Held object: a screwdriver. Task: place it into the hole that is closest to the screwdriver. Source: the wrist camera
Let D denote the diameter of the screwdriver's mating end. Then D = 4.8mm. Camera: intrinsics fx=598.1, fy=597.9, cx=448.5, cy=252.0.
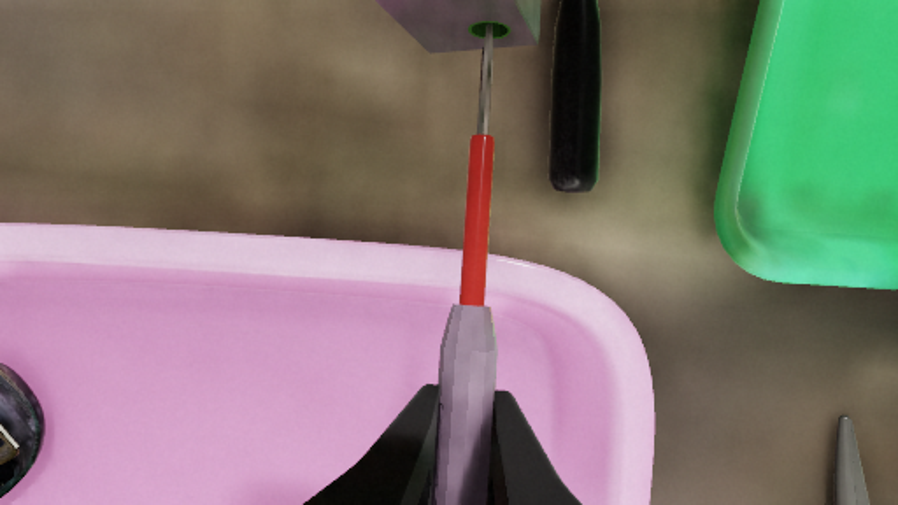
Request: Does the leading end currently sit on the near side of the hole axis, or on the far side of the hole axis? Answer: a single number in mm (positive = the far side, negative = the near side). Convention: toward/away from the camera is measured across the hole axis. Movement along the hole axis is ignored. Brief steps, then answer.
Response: Leading end at (489, 24), hole at (489, 30)
Gap along the axis ≈ 0.0 mm
Pushed straight in, it lands at (489, 24)
Its miss has a component of 5.9 px to the near side
Scale that way ≈ 2.15 px/mm
Offset = 5.9 / 2.15 = 2.7 mm
Final answer: -2.7

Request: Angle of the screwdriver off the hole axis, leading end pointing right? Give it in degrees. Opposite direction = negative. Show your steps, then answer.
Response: Leading end at (489, 24)
50 mm back along its center line: (473, 283)
If it were straight, that would be at (475, 284)
The difference has a component of 2.1 px left
At about 5.3 px/mm, that's 2.1 / 5.3 = 0.4 mm
Its rear end leans asin(0.4 / 50) = 0° that way
Final answer: 0

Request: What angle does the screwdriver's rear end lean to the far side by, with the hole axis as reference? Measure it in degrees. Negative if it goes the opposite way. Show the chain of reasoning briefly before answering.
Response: If it were straight, the screwdriver would be seen about 67° from end-on
It's seen about 66° from end-on
Its rear end leans 67 - 66 = 1° to the near side, so its leading end points to the far side
Final answer: -1
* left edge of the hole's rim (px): (470, 29)
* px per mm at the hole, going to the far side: 2.1
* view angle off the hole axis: 67 deg
